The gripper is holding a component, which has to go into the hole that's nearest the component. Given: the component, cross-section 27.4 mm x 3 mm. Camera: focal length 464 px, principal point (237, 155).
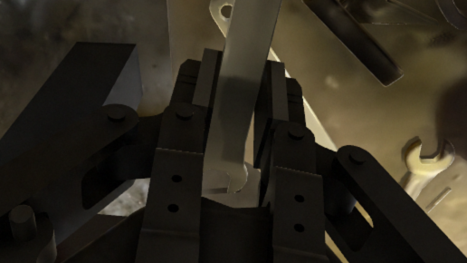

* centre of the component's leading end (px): (213, 189)
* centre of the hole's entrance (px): (211, 191)
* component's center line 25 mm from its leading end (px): (222, 153)
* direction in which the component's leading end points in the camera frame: [-0.18, 0.68, 0.71]
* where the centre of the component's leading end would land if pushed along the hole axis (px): (215, 198)
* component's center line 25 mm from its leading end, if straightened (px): (204, 147)
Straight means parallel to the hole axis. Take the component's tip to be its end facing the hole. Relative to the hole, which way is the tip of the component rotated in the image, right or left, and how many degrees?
Left, 16 degrees
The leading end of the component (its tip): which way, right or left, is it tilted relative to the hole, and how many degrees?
Left, 16°
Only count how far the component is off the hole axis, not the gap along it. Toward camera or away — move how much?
5 mm away from the camera.
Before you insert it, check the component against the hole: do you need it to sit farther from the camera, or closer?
Farther
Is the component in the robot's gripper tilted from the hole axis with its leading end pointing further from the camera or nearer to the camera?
further
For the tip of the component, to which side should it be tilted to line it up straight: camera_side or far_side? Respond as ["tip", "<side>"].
["tip", "camera_side"]
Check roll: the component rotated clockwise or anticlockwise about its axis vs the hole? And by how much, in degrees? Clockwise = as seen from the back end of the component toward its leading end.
1 deg clockwise
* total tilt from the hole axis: 20 deg
